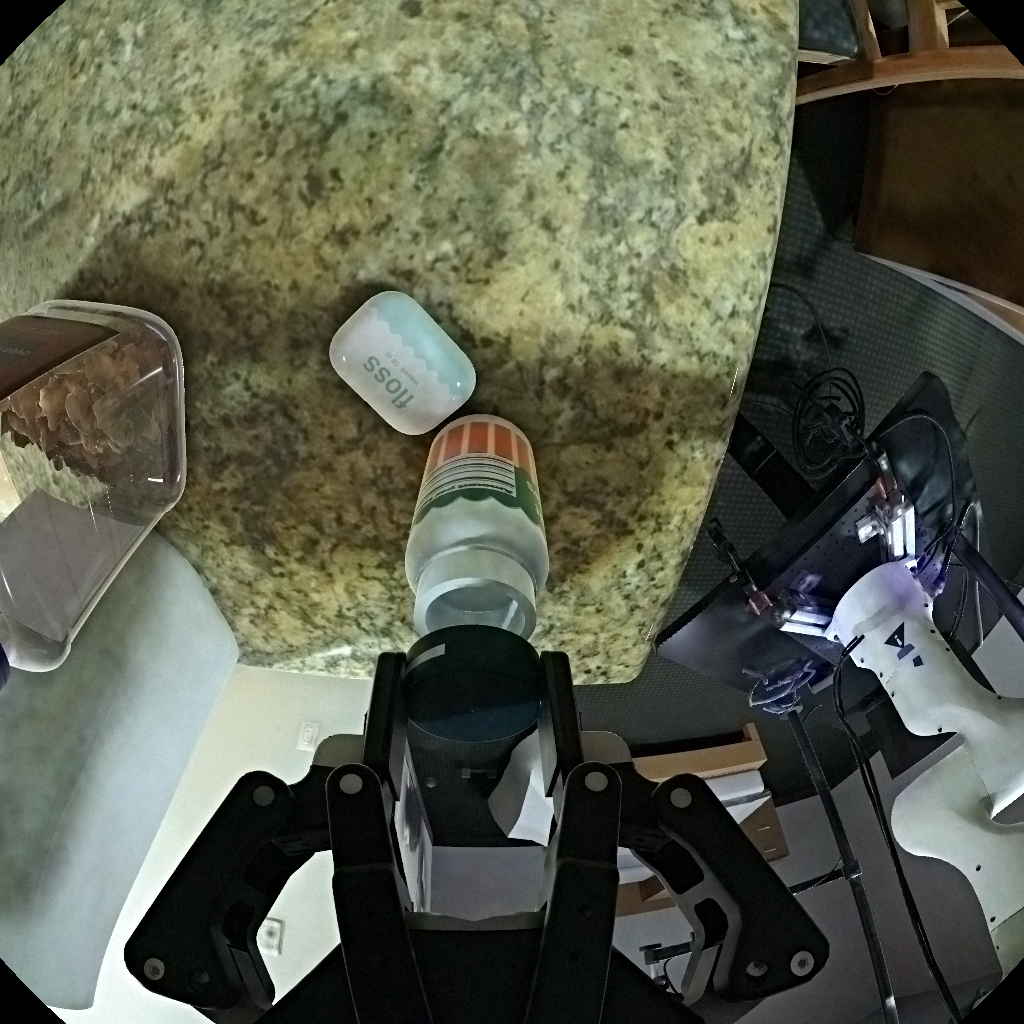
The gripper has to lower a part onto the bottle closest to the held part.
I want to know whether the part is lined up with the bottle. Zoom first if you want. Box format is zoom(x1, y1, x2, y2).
zoom(370, 580, 590, 800)
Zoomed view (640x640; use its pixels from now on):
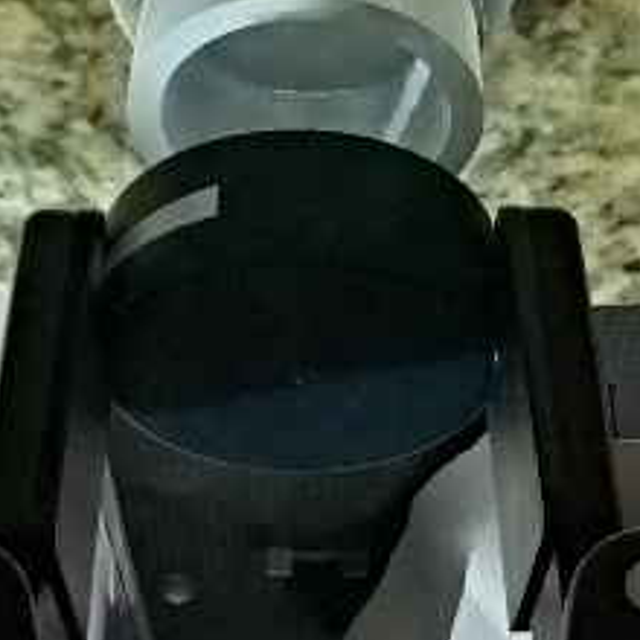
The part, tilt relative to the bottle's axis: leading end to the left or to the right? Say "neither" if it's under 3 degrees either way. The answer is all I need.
neither
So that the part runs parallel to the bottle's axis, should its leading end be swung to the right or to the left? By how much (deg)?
Right, 1 degree
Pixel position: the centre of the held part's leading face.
(298, 261)
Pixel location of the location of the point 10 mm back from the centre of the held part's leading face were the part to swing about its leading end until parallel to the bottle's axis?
(297, 343)
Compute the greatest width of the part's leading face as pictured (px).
398 px
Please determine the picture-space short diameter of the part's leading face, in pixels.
243 px
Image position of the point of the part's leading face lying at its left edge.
(100, 255)
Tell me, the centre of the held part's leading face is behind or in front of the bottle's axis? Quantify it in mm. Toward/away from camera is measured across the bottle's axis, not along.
Behind, 4.6 mm
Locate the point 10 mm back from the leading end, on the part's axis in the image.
(299, 341)
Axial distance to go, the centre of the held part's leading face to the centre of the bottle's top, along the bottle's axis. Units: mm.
14.7 mm
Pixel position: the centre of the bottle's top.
(305, 124)
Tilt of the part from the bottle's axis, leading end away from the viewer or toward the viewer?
Away
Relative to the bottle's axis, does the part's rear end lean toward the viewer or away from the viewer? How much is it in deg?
Toward, 2 degrees
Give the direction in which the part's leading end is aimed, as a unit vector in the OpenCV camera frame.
[-0.06, -0.54, 0.84]
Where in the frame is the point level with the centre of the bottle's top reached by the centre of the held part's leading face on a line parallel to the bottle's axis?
(300, 152)
